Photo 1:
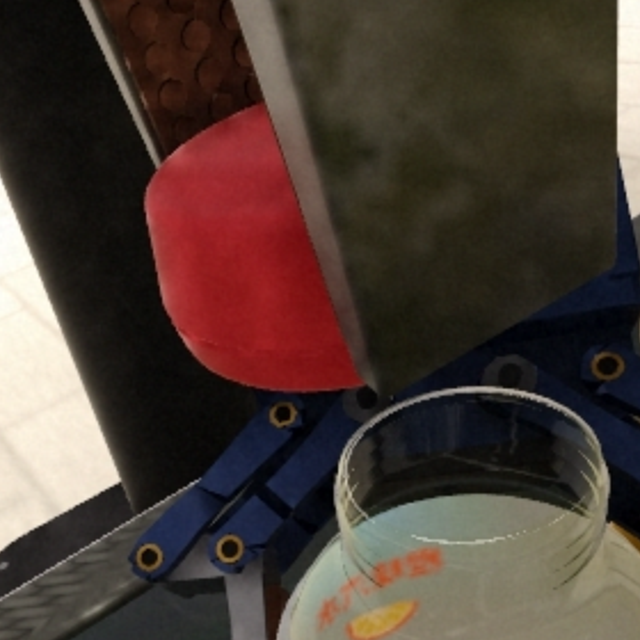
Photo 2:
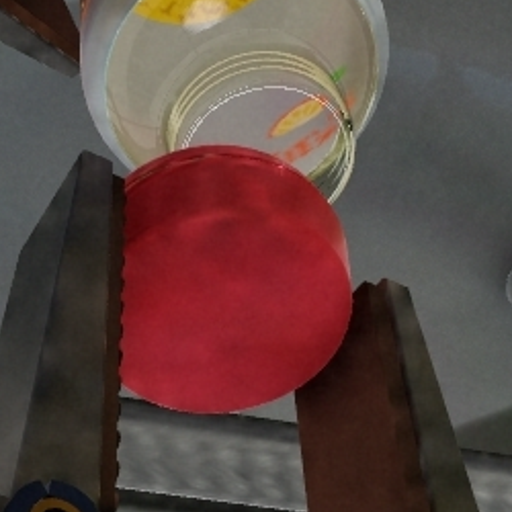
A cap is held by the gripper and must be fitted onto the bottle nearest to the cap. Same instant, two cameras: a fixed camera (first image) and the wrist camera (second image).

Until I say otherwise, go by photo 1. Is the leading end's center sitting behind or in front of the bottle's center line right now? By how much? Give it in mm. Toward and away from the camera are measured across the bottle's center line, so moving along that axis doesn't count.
4.9 mm behind
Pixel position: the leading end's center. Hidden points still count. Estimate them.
[348, 298]
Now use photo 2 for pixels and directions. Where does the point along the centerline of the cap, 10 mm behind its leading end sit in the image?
[215, 287]
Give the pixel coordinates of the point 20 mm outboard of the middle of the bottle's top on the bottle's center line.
[286, 230]
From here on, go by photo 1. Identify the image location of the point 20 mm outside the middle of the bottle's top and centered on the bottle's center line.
[457, 308]
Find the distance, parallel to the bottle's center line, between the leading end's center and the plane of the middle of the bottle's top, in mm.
20.5 mm
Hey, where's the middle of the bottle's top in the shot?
[463, 458]
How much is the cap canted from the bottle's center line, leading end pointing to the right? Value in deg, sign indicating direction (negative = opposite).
+2
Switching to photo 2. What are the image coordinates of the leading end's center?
[208, 247]
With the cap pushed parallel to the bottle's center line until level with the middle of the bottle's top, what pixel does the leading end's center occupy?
[194, 177]
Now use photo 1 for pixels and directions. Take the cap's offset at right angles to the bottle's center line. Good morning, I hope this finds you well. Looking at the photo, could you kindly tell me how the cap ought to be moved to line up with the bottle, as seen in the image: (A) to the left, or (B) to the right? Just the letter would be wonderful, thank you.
B
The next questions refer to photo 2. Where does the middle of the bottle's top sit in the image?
[265, 163]
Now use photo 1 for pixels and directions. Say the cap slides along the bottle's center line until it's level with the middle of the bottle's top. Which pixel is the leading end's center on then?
[368, 443]
